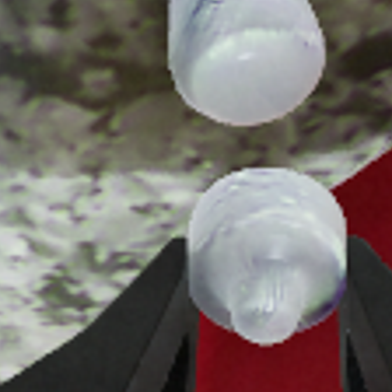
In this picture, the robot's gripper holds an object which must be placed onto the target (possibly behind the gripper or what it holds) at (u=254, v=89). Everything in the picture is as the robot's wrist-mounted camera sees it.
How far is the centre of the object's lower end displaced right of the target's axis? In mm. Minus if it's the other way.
-2.3

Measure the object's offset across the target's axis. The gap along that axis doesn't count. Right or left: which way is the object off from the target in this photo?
It's off to the left.

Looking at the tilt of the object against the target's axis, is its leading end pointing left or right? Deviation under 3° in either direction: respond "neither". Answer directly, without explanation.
right

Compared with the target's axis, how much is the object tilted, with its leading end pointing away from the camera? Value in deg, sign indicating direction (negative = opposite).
12

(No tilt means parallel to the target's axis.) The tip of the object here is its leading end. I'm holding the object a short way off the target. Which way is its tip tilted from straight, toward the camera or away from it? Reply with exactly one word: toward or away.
away

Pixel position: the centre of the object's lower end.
(267, 226)

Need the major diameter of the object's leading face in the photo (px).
154 px

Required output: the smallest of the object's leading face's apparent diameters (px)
117 px

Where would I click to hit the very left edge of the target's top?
(207, 98)

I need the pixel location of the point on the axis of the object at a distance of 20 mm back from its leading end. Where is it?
(265, 321)

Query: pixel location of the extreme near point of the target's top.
(247, 52)

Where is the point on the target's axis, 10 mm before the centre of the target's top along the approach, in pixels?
(262, 125)

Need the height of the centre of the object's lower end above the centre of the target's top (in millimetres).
32.4 mm

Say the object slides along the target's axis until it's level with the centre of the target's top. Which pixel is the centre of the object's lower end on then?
(241, 91)

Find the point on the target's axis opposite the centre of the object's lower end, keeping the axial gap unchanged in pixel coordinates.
(283, 223)

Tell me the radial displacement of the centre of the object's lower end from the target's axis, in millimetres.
2.3 mm
